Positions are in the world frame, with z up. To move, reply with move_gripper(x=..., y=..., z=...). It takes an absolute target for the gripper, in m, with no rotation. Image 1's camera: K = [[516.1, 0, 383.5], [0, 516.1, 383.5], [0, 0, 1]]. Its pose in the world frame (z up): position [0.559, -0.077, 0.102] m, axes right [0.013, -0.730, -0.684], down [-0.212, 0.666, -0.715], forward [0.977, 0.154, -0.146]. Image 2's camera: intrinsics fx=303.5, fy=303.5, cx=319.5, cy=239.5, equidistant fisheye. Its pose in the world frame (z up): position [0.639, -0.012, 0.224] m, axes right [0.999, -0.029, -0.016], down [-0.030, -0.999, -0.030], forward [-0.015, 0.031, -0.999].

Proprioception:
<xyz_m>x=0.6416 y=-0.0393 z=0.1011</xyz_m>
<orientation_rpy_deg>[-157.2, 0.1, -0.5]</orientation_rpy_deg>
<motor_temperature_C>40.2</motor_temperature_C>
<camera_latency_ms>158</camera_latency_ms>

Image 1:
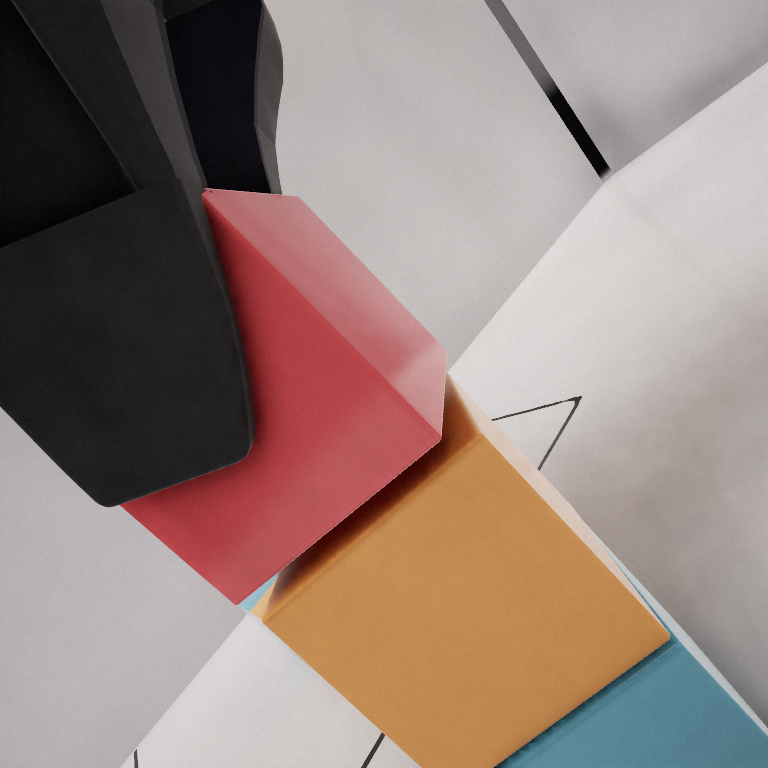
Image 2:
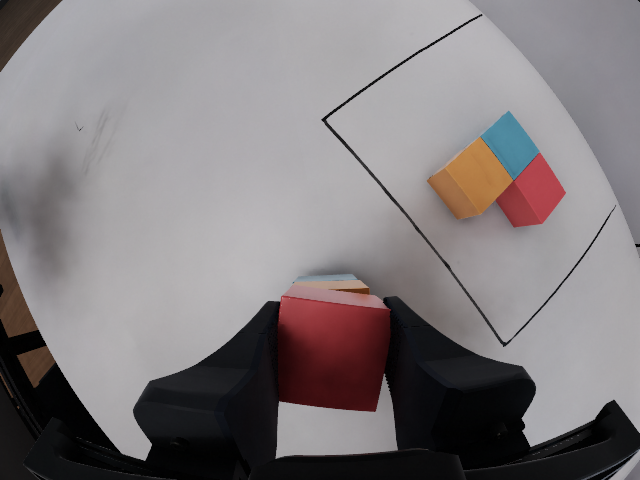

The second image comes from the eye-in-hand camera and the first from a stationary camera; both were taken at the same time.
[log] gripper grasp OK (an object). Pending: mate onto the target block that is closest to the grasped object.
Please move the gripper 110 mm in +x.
move_gripper(x=0.7516, y=-0.0393, z=0.1011)
